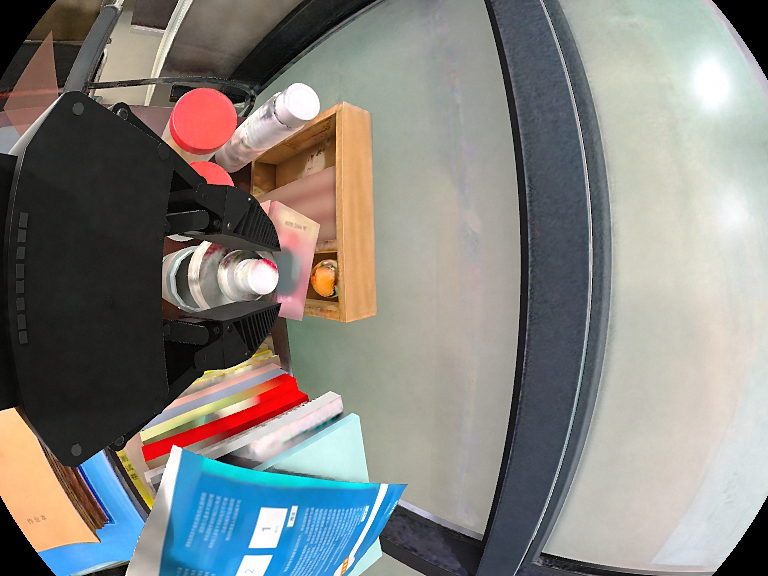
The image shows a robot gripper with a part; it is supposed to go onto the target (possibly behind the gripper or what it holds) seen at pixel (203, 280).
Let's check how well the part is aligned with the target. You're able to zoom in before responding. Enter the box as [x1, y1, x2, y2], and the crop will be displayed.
[150, 210, 300, 360]
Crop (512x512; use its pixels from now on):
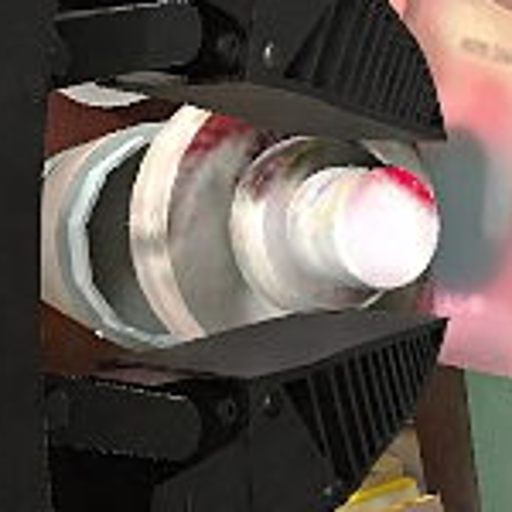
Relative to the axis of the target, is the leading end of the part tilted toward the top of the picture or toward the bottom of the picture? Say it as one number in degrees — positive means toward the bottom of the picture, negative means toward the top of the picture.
0
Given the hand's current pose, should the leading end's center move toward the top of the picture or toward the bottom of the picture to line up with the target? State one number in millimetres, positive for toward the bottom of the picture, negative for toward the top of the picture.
4.6
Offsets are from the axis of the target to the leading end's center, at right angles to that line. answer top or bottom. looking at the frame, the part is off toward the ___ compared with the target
top
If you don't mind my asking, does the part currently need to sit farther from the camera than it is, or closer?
closer
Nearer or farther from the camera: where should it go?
nearer
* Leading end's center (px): (266, 224)
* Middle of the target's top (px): (183, 240)
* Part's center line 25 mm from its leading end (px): (314, 225)
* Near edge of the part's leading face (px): (129, 215)
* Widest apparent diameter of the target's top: 220 px
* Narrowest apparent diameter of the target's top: 198 px
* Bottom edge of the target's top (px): (179, 350)
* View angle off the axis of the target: 15°
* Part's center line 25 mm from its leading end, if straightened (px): (310, 225)
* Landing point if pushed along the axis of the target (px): (202, 222)
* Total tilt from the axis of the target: 2°
